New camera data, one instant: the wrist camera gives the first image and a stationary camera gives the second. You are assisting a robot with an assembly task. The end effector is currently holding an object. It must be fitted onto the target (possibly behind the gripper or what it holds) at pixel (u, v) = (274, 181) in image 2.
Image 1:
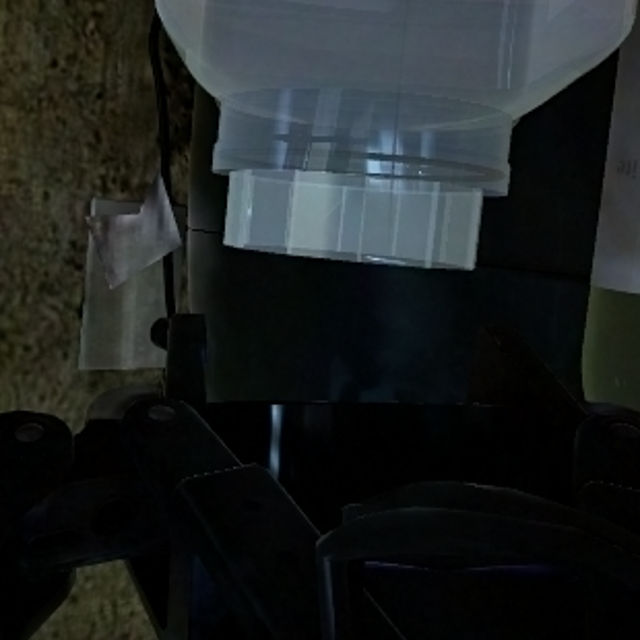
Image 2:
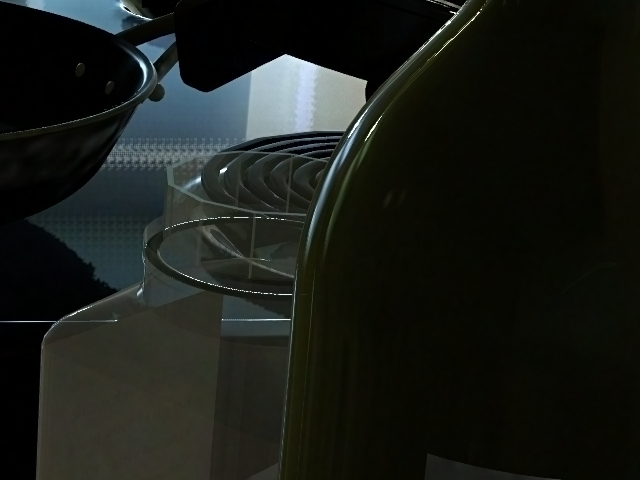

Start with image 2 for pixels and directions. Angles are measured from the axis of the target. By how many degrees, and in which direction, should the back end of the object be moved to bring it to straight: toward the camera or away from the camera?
8°, toward the camera

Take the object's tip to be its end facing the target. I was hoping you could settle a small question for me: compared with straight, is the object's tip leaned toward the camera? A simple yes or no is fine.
Yes

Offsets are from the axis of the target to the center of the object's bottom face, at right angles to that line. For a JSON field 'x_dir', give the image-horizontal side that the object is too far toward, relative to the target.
right

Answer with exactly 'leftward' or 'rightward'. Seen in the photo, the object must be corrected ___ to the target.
leftward

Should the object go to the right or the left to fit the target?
It should go to the left.

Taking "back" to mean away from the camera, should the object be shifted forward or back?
forward

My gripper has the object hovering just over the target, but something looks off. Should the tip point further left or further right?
Further right.

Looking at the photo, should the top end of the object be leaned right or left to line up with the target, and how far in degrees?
Left, 13°
